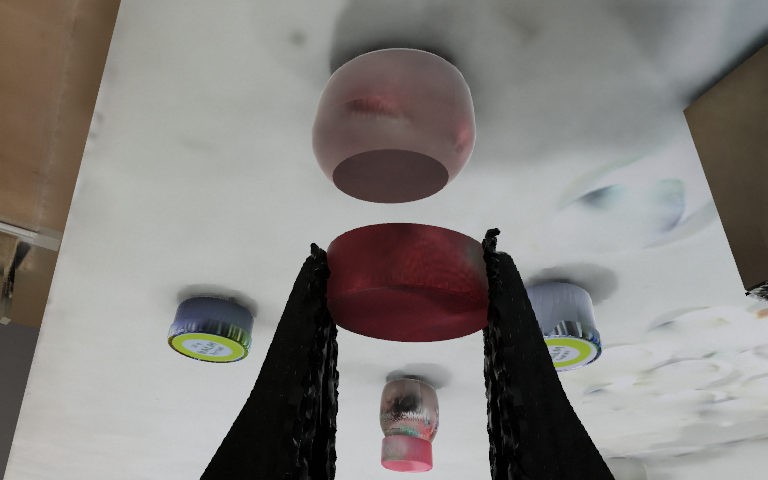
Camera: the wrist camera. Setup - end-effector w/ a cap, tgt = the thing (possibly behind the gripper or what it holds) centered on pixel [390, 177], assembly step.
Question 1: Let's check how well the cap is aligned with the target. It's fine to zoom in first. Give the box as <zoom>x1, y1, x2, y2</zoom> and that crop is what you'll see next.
<zoom>330, 30, 640, 340</zoom>
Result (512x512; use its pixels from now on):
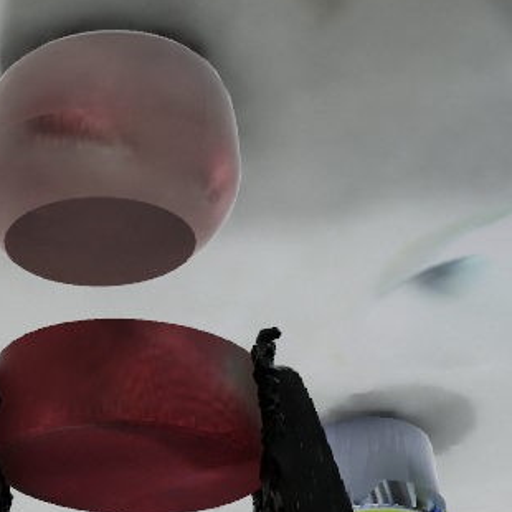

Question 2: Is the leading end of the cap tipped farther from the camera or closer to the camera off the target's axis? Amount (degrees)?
Closer, 4 degrees

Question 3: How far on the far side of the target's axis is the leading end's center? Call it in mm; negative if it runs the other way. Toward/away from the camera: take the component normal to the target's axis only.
-2.4

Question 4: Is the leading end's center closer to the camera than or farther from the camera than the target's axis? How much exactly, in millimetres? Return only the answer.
Closer, 2.4 mm

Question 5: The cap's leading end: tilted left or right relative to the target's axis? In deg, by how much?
0 degrees

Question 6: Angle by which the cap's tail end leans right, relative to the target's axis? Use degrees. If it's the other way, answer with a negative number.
0

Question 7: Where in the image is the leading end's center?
(128, 377)

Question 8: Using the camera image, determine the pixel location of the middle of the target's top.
(99, 244)

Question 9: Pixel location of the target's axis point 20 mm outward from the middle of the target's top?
(94, 359)

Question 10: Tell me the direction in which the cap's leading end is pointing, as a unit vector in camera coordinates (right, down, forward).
[0.05, -0.87, 0.49]

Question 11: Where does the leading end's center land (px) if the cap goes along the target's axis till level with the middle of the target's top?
(132, 234)
